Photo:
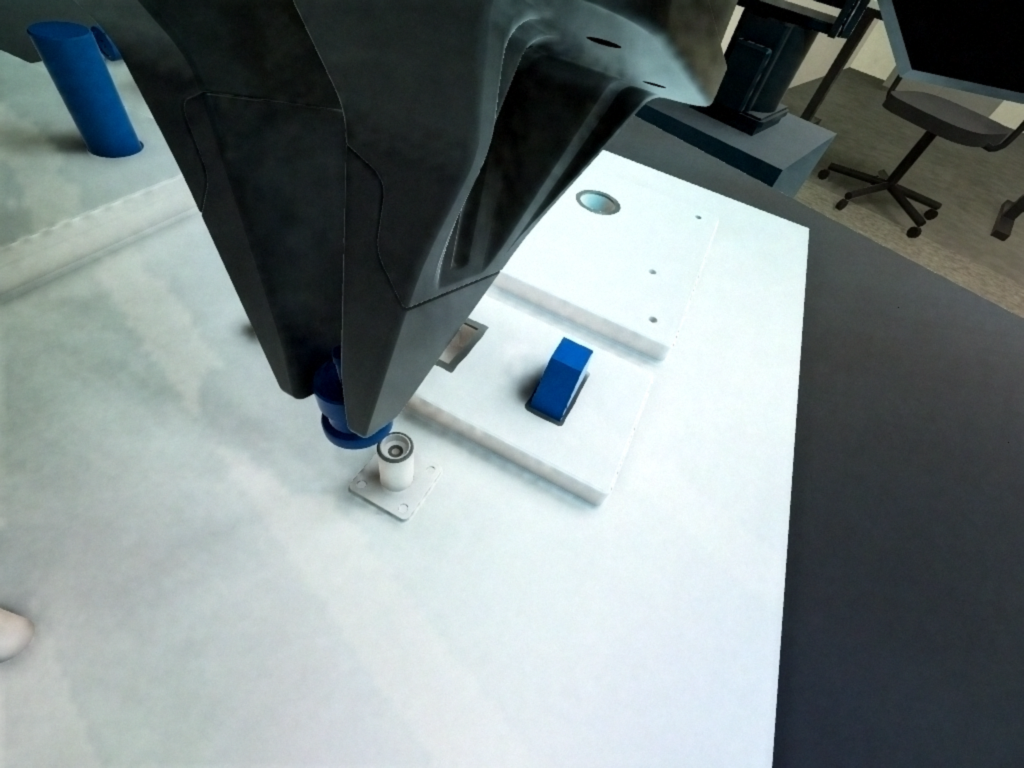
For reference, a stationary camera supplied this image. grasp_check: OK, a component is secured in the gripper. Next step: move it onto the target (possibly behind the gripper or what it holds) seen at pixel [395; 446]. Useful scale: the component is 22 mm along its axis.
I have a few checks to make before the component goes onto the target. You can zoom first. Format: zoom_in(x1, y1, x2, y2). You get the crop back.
zoom_in(230, 350, 420, 540)
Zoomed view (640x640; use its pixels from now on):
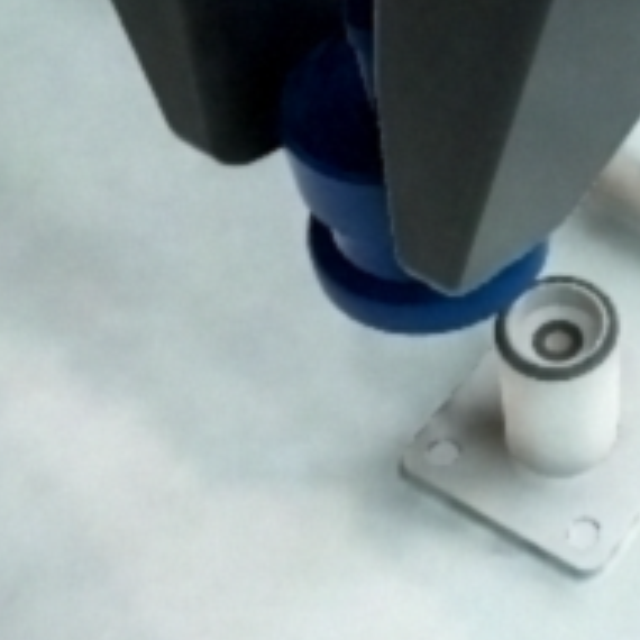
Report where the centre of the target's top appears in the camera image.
(557, 323)
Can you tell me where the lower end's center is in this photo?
(435, 246)
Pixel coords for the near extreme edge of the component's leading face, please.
(441, 340)
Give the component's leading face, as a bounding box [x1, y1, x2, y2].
[315, 161, 551, 339]
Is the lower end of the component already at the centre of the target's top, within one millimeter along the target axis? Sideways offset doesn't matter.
no
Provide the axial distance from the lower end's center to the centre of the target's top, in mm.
8 mm
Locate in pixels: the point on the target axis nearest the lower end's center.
(553, 259)
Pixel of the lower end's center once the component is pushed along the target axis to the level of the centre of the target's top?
(445, 312)
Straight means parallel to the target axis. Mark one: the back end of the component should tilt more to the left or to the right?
right
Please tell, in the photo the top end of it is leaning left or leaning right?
left
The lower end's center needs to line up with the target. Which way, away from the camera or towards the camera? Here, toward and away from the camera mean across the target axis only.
towards
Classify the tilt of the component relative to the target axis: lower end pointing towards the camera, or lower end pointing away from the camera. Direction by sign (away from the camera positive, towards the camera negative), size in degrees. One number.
-3
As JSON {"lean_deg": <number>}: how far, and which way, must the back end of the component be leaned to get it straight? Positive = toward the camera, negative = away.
{"lean_deg": 3}
